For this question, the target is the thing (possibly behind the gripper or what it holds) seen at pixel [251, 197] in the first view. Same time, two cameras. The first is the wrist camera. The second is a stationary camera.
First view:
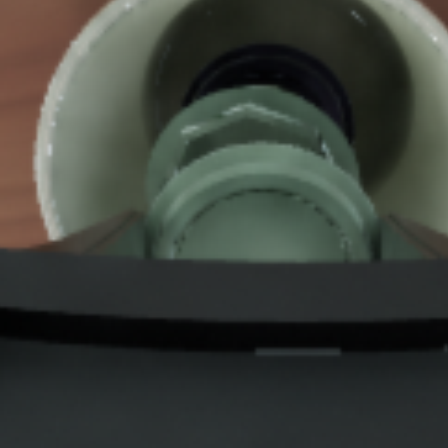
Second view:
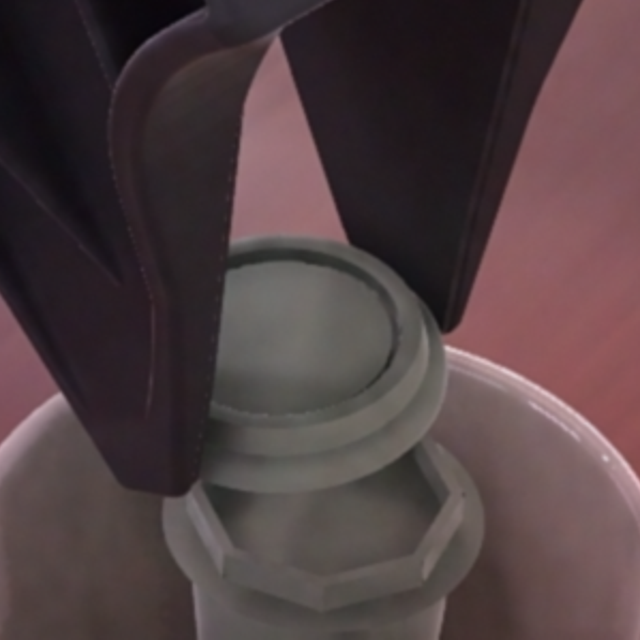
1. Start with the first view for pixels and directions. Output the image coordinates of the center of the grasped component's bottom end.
[262, 255]
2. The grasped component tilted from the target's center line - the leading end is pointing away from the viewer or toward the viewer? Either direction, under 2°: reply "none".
none
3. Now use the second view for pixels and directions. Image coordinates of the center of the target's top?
[324, 488]
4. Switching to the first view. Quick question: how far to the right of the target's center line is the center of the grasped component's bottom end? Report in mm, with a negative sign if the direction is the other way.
3.3
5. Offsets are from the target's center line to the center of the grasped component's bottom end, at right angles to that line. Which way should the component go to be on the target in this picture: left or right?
left
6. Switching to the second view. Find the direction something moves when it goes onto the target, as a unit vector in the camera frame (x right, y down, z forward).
[-0.04, 0.75, 0.66]
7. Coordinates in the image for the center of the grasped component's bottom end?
[281, 376]
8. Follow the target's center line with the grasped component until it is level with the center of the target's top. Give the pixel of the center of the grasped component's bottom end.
[277, 474]
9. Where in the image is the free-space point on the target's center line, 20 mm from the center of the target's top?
[330, 355]
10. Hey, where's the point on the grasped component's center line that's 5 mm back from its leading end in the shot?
[280, 343]
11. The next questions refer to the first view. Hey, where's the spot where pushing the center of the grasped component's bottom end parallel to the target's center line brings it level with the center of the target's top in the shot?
[266, 225]
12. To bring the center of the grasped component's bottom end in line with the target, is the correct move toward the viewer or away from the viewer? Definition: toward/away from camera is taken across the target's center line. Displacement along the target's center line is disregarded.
Toward
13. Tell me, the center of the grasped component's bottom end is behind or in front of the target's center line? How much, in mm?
4.4 mm behind
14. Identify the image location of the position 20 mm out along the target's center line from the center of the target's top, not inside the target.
[243, 235]
